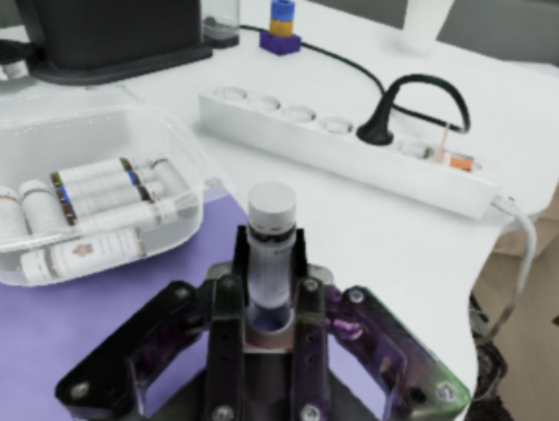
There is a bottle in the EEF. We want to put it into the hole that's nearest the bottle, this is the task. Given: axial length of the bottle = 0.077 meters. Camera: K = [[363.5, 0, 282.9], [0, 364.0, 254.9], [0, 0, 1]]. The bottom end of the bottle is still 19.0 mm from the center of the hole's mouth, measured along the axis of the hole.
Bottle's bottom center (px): (269, 295)
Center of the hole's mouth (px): (270, 313)
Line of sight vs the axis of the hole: 34°
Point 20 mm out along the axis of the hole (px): (272, 293)
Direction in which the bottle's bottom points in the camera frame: [-0.04, 0.64, 0.76]
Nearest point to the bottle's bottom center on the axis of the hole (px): (272, 294)
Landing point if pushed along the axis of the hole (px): (267, 313)
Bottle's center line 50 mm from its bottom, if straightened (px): (277, 234)
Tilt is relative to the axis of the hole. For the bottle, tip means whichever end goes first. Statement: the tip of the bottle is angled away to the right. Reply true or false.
true
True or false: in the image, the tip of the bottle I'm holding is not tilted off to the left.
True
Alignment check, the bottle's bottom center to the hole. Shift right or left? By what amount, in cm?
Right, 0.16 cm
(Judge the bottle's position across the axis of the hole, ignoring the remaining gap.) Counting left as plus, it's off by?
1.6 mm
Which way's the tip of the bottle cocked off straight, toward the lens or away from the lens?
Away
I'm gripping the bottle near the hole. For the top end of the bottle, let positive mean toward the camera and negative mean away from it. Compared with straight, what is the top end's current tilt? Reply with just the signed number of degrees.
3
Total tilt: 5°
